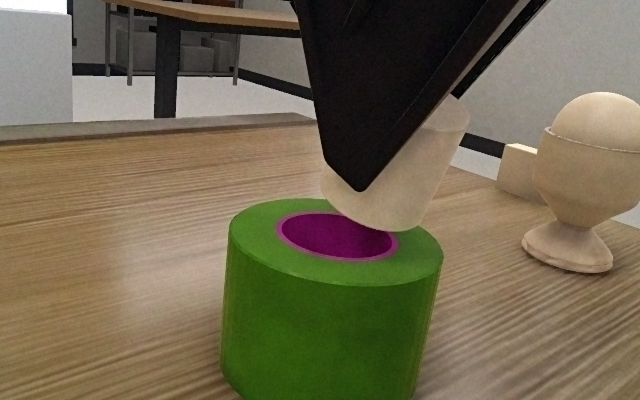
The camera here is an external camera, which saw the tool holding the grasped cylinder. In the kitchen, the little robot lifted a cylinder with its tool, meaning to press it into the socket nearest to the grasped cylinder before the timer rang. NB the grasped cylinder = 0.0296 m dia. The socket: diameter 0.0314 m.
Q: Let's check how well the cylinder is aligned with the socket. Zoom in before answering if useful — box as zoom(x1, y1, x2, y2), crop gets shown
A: zoom(200, 100, 500, 400)
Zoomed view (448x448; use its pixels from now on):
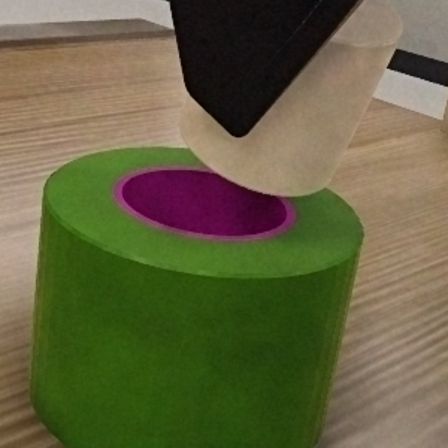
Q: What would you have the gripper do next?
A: Swing the cylinder's tail end 11 deg left and 15 deg to the far side, pivoting on its lower end. Shift the cylinder 7.8 mm left and 2.4 mm to the far side. Then slide it straight in.
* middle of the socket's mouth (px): (204,200)
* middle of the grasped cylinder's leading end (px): (255,144)
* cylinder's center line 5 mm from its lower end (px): (265,121)
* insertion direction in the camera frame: [-0.12, 0.94, 0.32]
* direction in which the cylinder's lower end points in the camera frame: [-0.28, 0.78, 0.56]
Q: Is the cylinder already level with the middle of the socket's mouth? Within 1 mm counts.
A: no
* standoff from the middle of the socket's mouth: 13.1 mm
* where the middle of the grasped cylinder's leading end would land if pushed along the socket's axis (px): (245,211)
